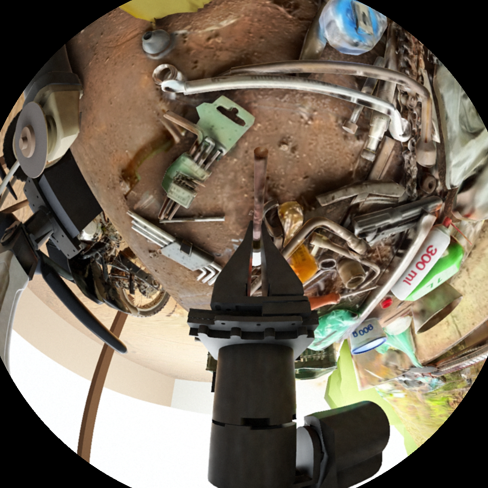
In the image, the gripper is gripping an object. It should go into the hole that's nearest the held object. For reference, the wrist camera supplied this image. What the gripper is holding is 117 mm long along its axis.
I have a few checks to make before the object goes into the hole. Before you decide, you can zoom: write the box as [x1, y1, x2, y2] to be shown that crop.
[220, 200, 320, 300]
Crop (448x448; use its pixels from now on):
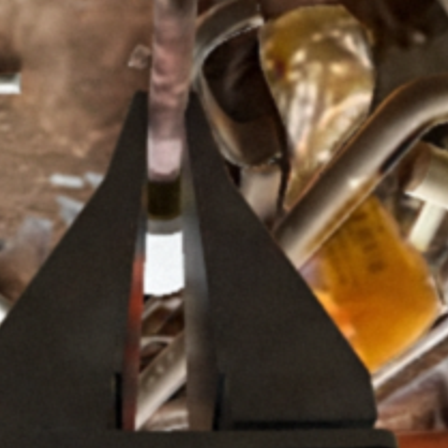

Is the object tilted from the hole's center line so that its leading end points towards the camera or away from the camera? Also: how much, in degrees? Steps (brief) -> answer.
Leading end at (162, 169)
50 mm back along its center line: (169, 66)
If it were straight, that would be at (167, 50)
The difference has a component of 15.1 px towards the camera
At about 4.6 px/mm, that's 15.1 / 4.6 = 3.3 mm
Its rear end leans asin(3.3 / 50) = 4° that way, so its leading end points away from the camera
So: Away, 4 degrees

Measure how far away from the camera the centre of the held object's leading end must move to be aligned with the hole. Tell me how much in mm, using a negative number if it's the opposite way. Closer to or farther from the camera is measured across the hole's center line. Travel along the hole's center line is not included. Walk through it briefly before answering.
Leading end at (162, 169), hole at (161, 191)
Gap along the axis ≈ 1.6 mm
Pushed straight in, it lands at (162, 172)
Its miss has a component of 18.2 px away from the camera
Scale that way ≈ 3.85 px/mm
Offset = 18.2 / 3.85 = 4.7 mm
So: -4.7

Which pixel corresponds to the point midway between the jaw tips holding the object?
(167, 113)

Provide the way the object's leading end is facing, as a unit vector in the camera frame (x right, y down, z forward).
[0.04, 0.34, 0.94]
